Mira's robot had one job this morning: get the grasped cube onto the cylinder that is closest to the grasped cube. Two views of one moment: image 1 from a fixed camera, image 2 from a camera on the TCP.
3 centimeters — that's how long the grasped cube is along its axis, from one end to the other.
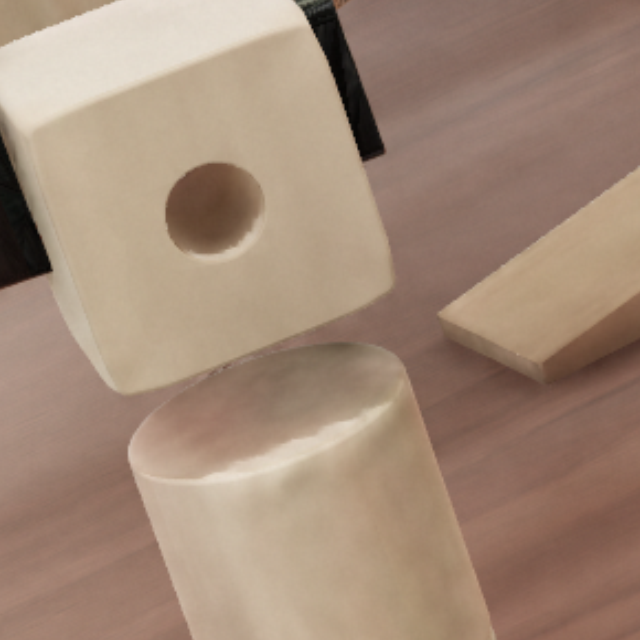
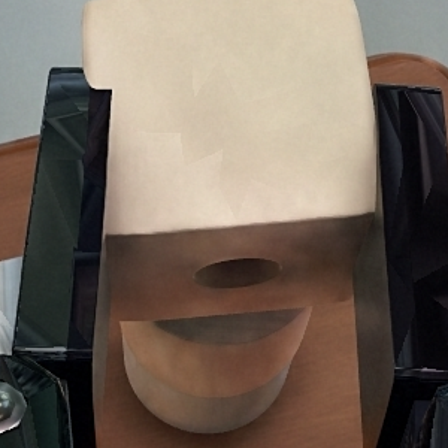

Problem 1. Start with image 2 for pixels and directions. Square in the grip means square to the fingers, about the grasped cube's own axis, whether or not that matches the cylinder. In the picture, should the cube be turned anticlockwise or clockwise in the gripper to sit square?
clockwise
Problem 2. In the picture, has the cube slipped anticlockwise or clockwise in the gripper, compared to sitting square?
anticlockwise
